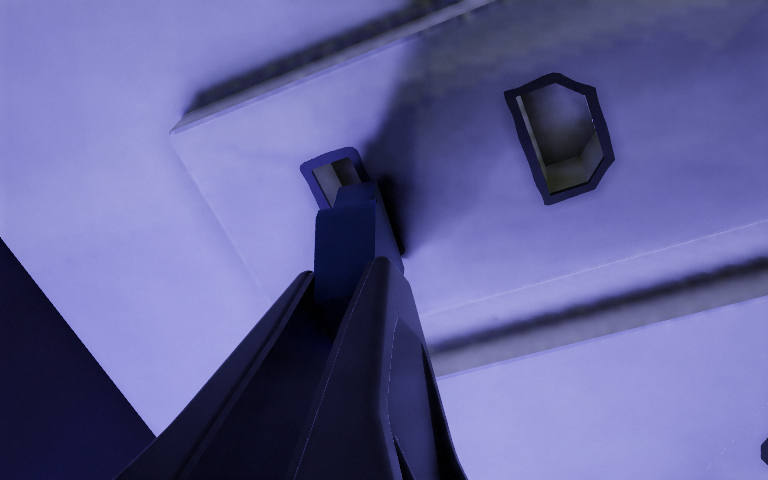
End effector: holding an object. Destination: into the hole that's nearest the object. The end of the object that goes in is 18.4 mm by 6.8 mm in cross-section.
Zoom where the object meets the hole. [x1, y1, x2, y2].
[270, 70, 490, 290]
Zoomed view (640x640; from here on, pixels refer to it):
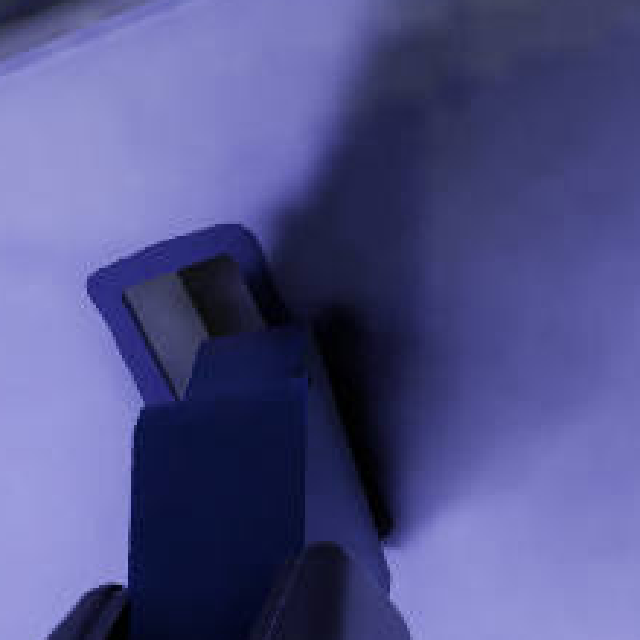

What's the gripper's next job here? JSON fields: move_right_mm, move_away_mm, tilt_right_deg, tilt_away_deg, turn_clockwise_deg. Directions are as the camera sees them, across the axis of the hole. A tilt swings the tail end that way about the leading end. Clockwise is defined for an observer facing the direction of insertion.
{"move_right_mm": -4.1, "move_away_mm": -1.3, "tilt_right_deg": -1, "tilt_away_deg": -1, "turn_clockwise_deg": -8}

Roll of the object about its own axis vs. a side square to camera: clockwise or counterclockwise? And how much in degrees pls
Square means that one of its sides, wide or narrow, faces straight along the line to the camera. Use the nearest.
Counterclockwise, 27°
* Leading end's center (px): (298, 463)
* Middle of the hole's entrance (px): (242, 408)
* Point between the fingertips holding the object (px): (238, 599)
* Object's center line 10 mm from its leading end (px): (277, 558)
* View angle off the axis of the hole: 30°
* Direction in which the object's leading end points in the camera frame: [0.10, -0.54, 0.84]
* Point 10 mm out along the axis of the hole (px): (215, 494)
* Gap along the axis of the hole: 2.2 mm
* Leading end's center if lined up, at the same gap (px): (236, 426)
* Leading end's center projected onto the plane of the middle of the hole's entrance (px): (303, 445)
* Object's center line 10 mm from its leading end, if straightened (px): (275, 555)
